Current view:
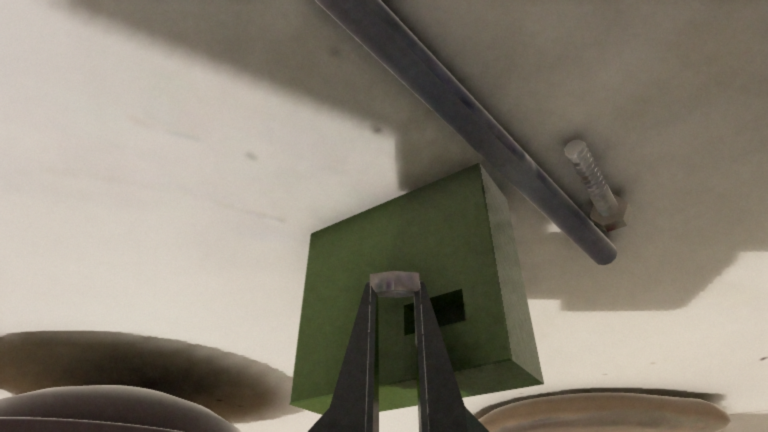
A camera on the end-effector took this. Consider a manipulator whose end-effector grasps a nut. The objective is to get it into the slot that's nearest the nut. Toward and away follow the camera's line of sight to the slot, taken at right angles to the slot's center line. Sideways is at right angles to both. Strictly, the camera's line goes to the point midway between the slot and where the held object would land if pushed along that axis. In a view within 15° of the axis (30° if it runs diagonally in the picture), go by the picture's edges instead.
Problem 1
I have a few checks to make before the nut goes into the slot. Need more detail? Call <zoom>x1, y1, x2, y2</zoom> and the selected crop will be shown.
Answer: <zoom>350, 200, 510, 360</zoom>
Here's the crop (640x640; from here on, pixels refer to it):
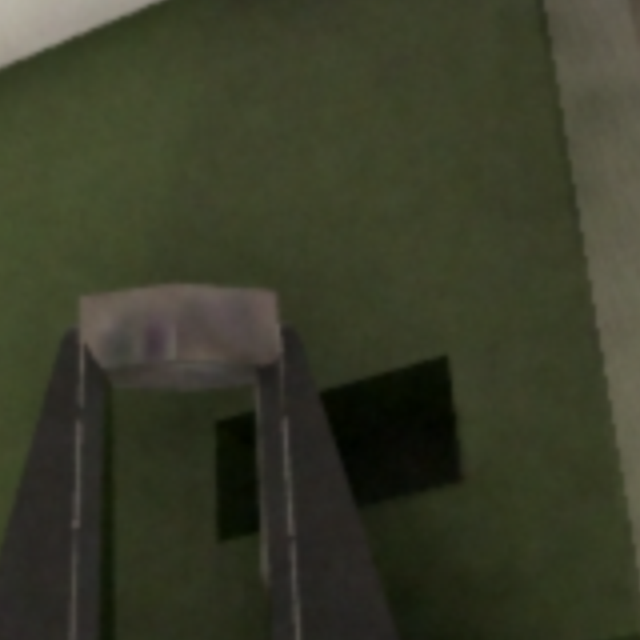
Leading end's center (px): (231, 351)
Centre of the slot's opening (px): (331, 449)
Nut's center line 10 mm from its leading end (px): (134, 329)
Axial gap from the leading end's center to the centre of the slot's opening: 0.010 m
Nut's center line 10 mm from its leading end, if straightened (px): (133, 279)
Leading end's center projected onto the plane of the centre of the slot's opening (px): (315, 413)

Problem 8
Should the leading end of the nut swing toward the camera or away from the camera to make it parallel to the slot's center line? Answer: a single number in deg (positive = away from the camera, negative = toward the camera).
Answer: -11

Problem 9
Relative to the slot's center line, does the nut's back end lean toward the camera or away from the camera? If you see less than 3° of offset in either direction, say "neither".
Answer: Toward

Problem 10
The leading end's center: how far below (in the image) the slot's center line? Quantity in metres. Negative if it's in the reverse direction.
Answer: -0.001

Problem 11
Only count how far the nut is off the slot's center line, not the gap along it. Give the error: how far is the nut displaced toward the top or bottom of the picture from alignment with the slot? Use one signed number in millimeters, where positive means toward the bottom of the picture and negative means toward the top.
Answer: -1 mm

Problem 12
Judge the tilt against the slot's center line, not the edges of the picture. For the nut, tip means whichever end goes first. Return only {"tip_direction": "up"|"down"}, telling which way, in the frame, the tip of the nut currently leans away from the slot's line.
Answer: {"tip_direction": "up"}

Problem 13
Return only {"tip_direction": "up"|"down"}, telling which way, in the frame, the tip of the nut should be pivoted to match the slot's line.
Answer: {"tip_direction": "down"}

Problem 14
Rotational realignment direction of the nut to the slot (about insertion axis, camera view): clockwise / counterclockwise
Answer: counterclockwise

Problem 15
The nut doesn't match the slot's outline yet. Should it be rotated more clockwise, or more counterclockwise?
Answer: It should be rotated more counterclockwise.

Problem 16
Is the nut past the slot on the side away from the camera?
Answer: Yes

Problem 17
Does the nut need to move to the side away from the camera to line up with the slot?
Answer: No
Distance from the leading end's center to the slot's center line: 0.003 m
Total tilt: 16°
